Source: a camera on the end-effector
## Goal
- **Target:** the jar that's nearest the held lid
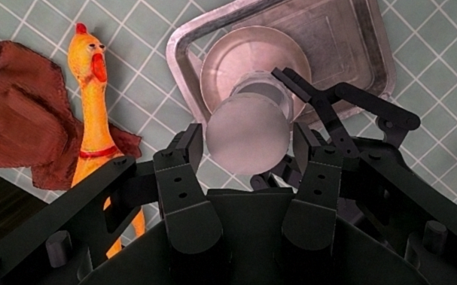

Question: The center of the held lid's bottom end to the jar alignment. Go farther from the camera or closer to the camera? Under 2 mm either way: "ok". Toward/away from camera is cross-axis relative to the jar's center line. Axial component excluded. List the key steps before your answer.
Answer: Leading end at (250, 132), jar at (260, 110)
Gap along the axis ≈ 15.6 mm
Pushed straight on, it lands at (250, 123)
Its miss has a component of 12.2 px farther from the camera
Scale that way ≈ 1.29 px/mm
Offset = 12.2 / 1.29 = 9.5 mm
Answer: closer
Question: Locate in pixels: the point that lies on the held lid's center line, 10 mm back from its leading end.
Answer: (250, 138)
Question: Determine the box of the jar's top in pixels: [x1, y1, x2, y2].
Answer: [229, 79, 291, 139]
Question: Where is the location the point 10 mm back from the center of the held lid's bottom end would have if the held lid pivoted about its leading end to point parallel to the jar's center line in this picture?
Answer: (250, 138)
